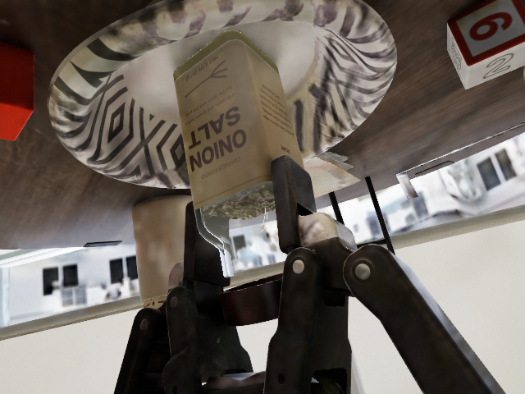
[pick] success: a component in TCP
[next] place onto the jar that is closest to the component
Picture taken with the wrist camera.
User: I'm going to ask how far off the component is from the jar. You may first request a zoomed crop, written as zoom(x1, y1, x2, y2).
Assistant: zoom(180, 180, 370, 370)
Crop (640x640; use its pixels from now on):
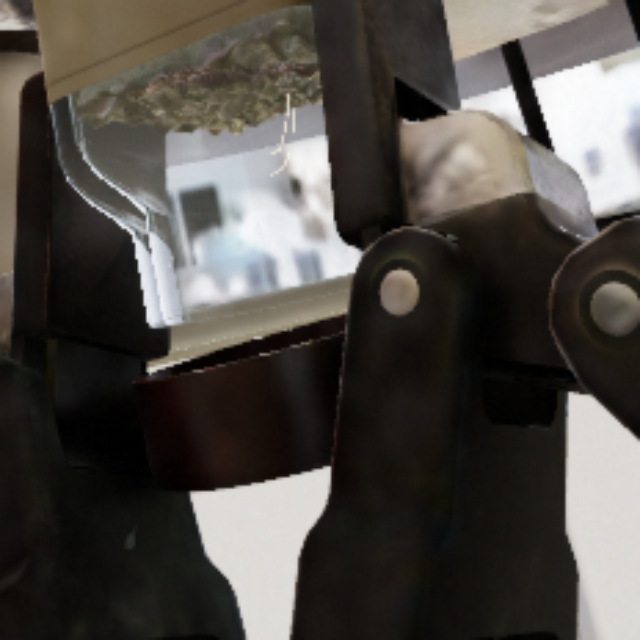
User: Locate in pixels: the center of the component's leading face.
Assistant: (306, 332)
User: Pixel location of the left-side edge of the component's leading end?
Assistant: (134, 380)
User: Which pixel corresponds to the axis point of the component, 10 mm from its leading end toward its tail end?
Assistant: (328, 413)
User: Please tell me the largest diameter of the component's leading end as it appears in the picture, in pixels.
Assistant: 359
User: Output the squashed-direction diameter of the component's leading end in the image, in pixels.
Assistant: 19
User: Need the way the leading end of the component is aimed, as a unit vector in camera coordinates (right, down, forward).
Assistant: [-0.26, -0.94, 0.20]
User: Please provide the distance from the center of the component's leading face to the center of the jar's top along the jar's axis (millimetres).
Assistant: 4.7
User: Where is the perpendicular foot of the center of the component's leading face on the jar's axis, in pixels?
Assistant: (307, 332)
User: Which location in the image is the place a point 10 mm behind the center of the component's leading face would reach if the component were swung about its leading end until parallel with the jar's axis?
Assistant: (324, 415)
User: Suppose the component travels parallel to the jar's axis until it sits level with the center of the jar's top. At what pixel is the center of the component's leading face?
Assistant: (298, 294)
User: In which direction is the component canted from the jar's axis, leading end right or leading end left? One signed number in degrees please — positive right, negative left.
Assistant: -3.1
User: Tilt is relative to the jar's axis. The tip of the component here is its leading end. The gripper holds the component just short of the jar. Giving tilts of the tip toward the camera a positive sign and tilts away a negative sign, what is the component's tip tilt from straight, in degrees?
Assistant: +3.8°
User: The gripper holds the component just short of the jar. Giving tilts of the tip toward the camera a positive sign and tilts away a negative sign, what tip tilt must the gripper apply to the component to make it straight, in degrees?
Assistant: -3.8°
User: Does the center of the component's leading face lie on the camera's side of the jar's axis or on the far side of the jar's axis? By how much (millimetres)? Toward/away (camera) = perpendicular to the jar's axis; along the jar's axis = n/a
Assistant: Unclear from this view: probably between 13.0 mm to the camera's side and 15.0 mm to the far side. A closer look or another angle would help.
